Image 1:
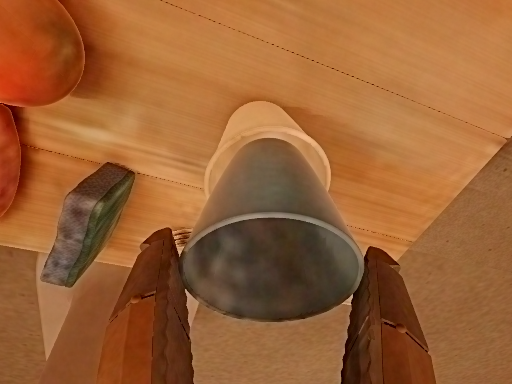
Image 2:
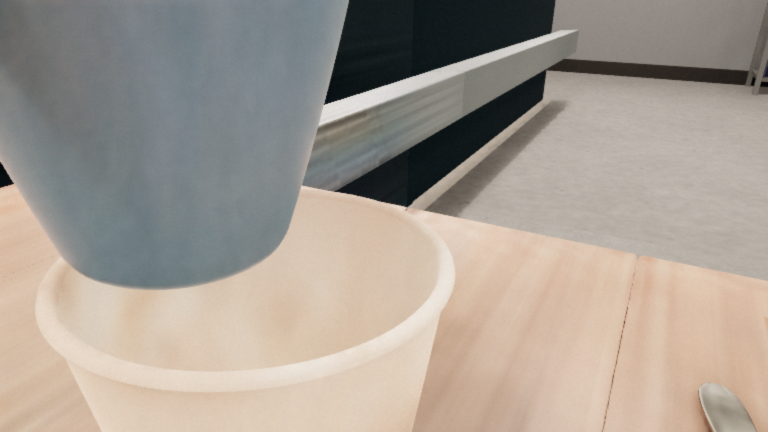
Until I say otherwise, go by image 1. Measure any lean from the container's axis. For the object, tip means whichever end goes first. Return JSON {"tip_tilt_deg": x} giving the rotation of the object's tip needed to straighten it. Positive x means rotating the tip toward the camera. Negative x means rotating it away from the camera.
{"tip_tilt_deg": -3}
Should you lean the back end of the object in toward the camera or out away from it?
toward
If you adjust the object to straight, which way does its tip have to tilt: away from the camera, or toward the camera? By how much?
Away from the camera, 3 degrees
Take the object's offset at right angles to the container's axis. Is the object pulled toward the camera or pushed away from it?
pulled
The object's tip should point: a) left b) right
a
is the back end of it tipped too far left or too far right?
left
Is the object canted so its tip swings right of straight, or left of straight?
Right
